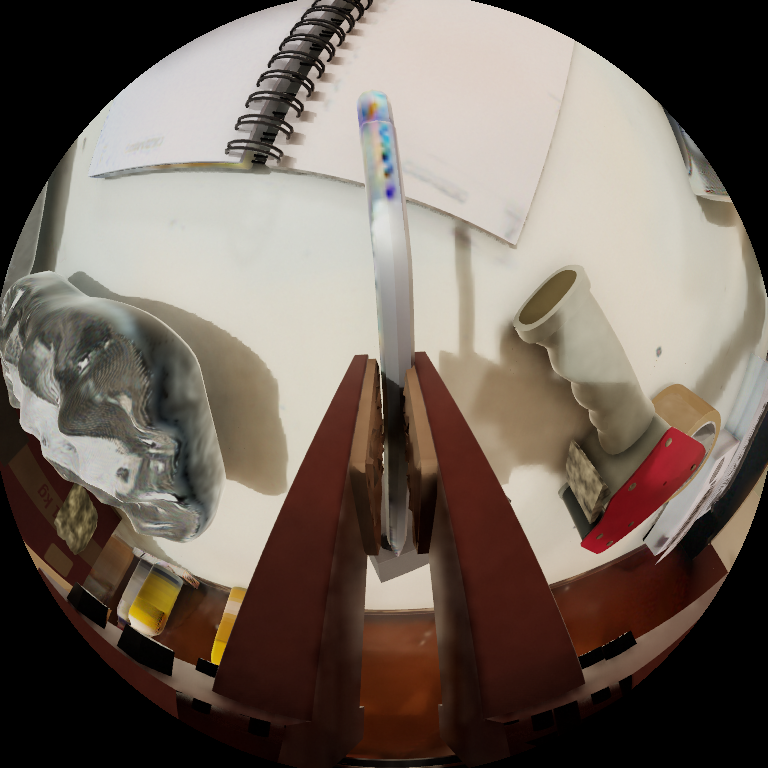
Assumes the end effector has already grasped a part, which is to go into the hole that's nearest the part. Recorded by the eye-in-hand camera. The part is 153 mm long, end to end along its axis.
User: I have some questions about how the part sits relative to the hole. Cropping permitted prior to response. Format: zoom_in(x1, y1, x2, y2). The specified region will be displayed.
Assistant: zoom_in(340, 500, 440, 600)
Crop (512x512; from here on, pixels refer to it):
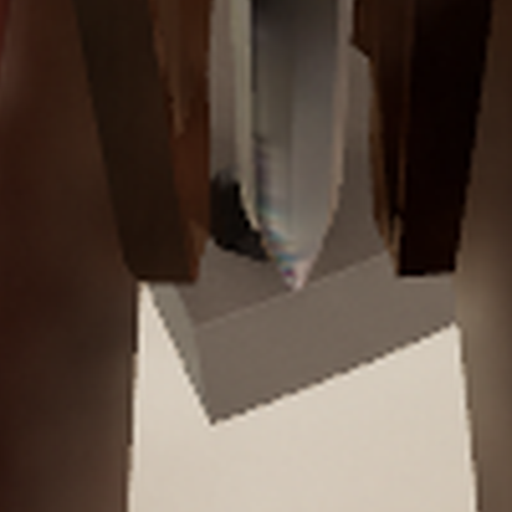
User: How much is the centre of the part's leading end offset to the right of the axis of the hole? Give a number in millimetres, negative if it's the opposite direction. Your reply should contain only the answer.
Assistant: 2.3
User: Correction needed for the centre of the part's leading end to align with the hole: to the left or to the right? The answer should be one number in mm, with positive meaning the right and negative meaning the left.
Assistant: -2.3
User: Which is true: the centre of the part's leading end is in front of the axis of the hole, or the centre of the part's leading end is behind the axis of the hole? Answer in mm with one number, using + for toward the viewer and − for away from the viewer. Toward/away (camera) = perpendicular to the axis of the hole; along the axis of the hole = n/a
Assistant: 8.8
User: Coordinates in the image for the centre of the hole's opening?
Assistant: (263, 207)
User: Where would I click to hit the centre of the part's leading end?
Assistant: (295, 283)
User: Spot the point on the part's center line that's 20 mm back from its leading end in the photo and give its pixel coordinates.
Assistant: (290, 164)
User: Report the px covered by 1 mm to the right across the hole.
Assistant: 11.2
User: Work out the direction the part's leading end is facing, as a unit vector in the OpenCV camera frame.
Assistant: [0.05, 0.90, 0.44]
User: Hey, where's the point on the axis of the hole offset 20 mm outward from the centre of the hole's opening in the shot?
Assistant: (253, 83)
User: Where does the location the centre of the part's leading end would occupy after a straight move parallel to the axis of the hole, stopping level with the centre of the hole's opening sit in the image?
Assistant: (295, 288)
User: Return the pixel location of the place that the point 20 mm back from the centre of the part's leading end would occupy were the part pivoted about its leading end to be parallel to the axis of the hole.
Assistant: (289, 166)
